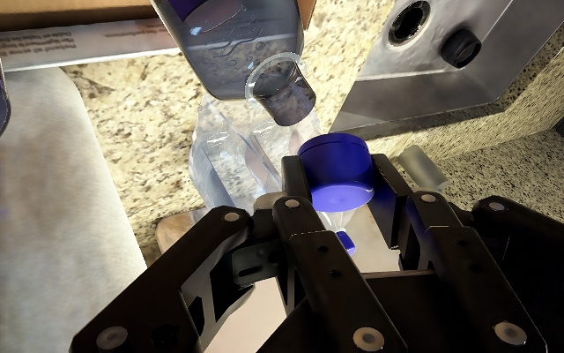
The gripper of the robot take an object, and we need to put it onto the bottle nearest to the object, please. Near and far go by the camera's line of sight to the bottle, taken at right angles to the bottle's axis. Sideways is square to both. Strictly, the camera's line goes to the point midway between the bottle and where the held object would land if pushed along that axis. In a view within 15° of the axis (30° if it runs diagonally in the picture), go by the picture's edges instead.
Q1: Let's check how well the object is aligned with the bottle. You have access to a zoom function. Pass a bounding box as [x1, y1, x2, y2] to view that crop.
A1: [230, 20, 440, 230]
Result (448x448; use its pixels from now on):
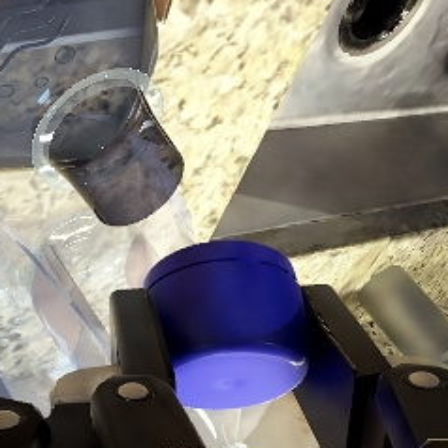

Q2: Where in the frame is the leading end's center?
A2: (217,279)

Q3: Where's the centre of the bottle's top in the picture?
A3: (140,187)

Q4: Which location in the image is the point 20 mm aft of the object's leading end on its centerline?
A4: (228,374)

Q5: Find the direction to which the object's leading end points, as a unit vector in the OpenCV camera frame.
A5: [-0.04, -0.89, 0.46]

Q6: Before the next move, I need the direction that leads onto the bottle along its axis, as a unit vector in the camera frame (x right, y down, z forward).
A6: [-0.48, -0.74, 0.47]

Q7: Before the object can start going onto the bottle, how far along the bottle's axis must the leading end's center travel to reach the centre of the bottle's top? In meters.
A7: 0.0320 m

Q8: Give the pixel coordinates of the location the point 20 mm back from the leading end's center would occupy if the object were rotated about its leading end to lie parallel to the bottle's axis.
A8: (277,357)

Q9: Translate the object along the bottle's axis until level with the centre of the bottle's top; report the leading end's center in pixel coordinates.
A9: (135,171)

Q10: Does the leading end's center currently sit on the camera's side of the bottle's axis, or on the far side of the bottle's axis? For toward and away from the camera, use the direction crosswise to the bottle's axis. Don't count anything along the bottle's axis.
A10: camera's side

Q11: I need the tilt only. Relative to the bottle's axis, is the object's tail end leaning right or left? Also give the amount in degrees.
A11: left, 26.2 degrees

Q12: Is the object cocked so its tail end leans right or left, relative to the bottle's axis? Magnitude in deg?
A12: left, 26.2 degrees
